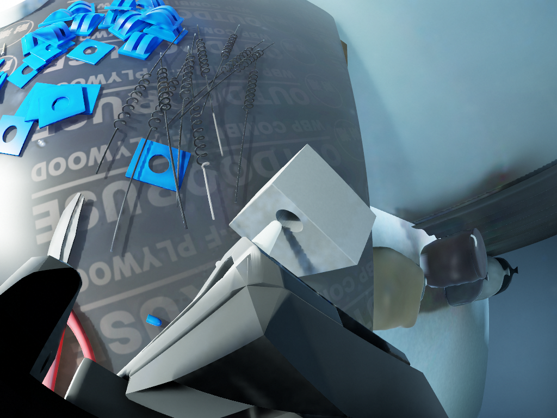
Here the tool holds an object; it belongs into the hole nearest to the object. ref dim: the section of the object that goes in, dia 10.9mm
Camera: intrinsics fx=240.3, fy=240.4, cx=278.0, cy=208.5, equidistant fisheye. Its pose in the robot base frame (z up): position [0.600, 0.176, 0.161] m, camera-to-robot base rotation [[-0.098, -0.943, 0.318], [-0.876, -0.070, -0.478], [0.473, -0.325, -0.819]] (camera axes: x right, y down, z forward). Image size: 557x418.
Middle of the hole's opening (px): (289,221)
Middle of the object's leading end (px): (278,223)
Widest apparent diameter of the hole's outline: 31 px
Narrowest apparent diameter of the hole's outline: 17 px
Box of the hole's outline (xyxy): [275, 209, 303, 232]
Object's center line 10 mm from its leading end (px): (268,236)
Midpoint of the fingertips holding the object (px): (250,256)
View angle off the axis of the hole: 57 deg
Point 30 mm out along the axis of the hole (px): (257,265)
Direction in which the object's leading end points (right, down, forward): [0.50, -0.66, 0.56]
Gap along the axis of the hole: 2.5 mm
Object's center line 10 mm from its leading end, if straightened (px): (268,236)
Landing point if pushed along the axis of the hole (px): (280,219)
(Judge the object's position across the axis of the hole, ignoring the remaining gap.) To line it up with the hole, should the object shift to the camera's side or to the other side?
the camera's side
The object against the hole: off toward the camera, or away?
away
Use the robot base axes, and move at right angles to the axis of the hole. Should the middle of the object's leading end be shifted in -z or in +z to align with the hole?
+z
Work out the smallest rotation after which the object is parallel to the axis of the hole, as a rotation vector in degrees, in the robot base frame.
[0, 0, 0]
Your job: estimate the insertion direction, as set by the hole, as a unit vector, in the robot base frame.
[0.75, -0.67, 0.00]
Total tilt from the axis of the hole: 1 deg
